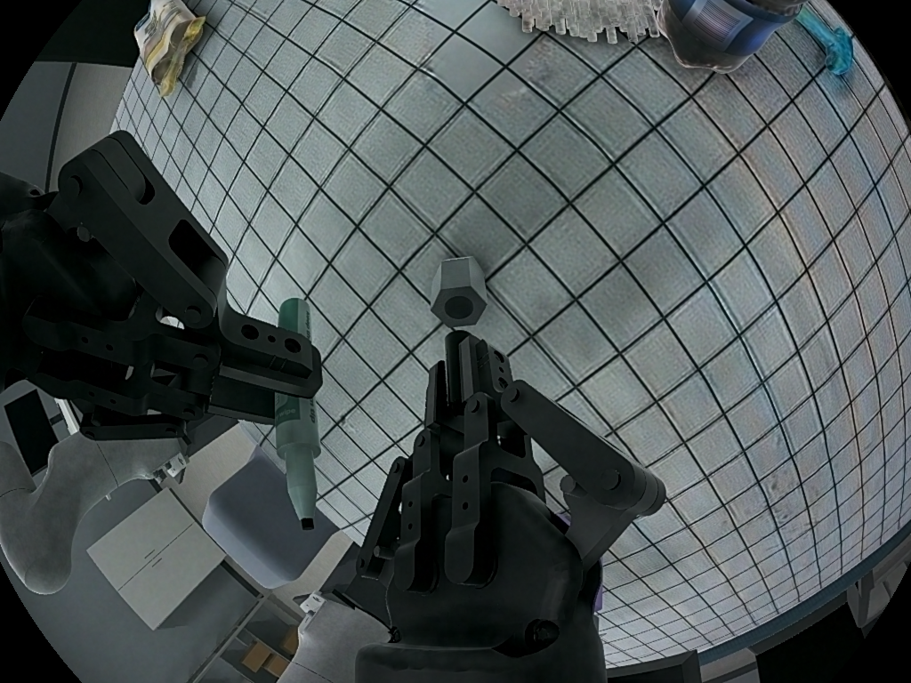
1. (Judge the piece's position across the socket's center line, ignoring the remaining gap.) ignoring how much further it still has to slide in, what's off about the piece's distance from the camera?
it's too far
